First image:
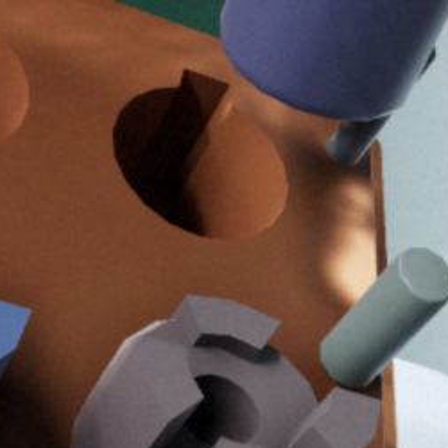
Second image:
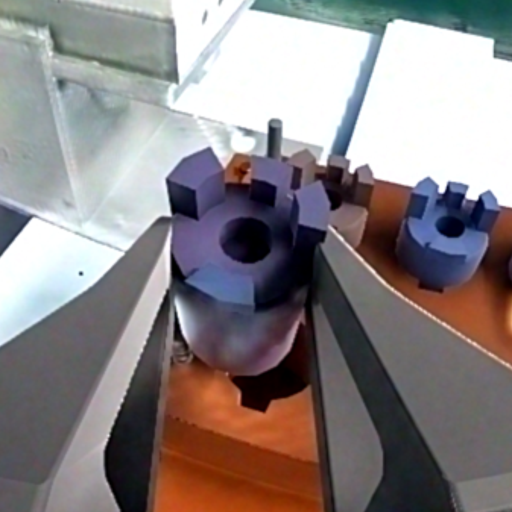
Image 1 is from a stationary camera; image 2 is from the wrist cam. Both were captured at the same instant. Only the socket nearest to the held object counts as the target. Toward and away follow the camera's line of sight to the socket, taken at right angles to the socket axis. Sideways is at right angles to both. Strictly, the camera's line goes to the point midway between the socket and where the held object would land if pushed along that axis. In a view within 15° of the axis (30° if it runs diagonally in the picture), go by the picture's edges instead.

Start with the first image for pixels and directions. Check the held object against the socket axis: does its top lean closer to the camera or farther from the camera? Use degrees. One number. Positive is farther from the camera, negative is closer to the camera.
8
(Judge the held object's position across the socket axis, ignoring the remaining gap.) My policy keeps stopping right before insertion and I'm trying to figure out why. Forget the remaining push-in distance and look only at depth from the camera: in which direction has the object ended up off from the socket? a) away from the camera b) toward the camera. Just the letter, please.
a
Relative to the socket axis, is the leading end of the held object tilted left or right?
Right
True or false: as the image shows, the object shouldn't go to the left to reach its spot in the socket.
False
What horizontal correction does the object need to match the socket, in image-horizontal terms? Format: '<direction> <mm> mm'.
left 6.8 mm
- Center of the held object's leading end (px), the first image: (311, 63)
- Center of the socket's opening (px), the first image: (202, 151)
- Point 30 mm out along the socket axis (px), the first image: (286, 11)
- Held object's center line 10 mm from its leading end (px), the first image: (337, 4)
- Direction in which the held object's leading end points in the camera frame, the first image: [-0.34, 0.69, 0.64]
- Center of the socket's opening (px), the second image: (269, 361)
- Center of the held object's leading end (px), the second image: (239, 325)
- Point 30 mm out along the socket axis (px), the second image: (274, 308)
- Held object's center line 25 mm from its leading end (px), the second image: (240, 290)
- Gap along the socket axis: 20.9 mm
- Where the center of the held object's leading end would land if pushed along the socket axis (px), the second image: (239, 360)
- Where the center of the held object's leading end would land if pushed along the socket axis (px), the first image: (252, 154)
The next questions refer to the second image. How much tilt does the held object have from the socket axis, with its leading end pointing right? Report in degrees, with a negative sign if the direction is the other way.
-1
